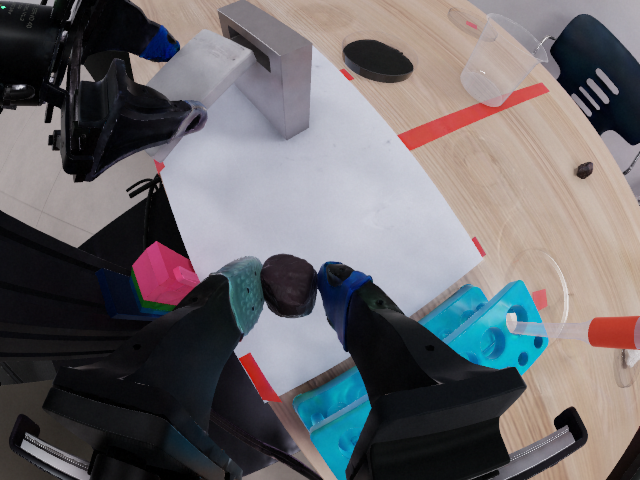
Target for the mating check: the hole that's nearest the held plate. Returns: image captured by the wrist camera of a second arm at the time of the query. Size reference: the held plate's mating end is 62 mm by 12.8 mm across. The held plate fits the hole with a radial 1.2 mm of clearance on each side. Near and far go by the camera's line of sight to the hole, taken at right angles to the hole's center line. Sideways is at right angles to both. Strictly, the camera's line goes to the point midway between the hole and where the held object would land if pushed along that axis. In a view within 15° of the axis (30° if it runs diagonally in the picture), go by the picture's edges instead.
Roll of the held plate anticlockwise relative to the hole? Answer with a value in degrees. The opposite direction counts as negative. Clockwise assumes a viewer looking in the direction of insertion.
-3
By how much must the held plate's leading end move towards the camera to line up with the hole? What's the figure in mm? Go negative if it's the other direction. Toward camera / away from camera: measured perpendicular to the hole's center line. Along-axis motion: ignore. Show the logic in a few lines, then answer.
Leading end at (229, 42), hole at (247, 46)
Gap along the axis ≈ 7.9 mm
Pushed straight in, it lands at (238, 38)
Its miss has a component of 4.5 px further from the camera
Scale that way ≈ 0.43 px/mm
Offset = 4.5 / 0.43 = 10.5 mm
=> 10.5
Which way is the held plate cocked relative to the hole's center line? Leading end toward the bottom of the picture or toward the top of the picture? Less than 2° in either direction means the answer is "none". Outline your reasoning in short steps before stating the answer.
Leading end at (229, 42)
50 mm back along its center line: (182, 87)
If it were straight, that would be at (171, 72)
The difference has a component of 18.0 px toward the bottom of the picture
At about 1.25 px/mm, that's 18.0 / 1.25 = 14.4 mm
Its rear end leans asin(14.4 / 50) = 17° that way, so its leading end points toward the top of the picture
=> Up
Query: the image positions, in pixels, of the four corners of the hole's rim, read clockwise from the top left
(227, 24), (269, 57), (271, 73), (230, 38)
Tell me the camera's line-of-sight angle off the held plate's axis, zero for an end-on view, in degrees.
72
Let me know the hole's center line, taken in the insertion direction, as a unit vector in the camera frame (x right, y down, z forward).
[0.79, -0.58, 0.21]
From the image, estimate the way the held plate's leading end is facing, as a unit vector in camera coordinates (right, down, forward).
[0.64, -0.76, 0.03]
